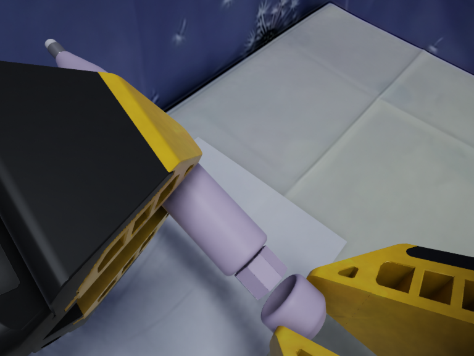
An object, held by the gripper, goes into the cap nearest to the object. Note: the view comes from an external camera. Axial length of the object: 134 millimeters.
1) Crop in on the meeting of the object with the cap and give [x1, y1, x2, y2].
[150, 146, 360, 356]
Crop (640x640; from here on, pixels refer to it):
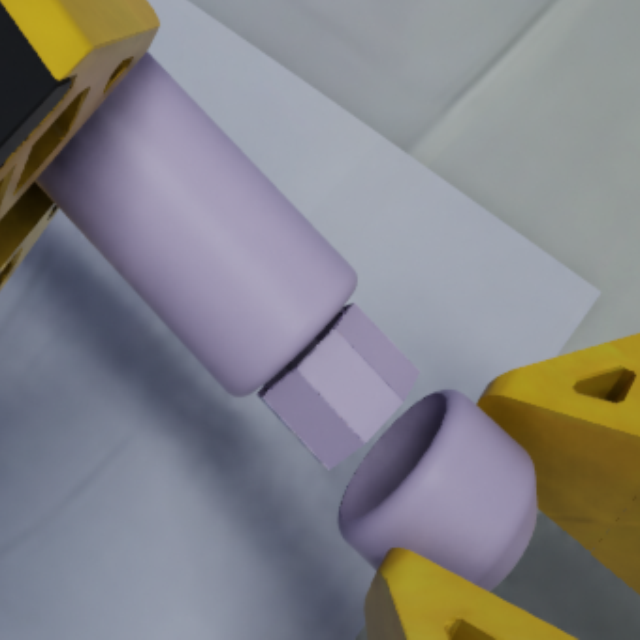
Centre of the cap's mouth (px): [393, 455]
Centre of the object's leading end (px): [369, 418]
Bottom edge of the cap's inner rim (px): [341, 518]
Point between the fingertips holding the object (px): [103, 40]
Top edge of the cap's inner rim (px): [444, 393]
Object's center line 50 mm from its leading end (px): [94, 122]
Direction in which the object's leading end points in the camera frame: [0.69, 0.72, -0.12]
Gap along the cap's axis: 4 mm
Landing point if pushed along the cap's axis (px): [393, 440]
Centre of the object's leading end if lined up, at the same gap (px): [369, 432]
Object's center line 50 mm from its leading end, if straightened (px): [71, 140]
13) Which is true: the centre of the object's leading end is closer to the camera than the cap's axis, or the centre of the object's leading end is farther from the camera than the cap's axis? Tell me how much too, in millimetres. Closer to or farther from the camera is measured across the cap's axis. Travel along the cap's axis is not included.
Farther, 4 mm
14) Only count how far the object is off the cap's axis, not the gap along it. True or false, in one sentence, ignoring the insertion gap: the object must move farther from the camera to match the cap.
False, it must not move farther from the camera.
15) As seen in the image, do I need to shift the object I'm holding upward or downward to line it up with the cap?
downward
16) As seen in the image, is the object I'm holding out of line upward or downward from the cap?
upward
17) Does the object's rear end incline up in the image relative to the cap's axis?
Yes
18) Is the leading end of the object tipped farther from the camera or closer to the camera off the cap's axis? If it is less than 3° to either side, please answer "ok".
ok
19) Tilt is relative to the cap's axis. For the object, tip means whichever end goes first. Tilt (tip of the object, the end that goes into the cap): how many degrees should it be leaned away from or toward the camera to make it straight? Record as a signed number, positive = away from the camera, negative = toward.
2°
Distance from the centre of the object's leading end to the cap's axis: 4 mm
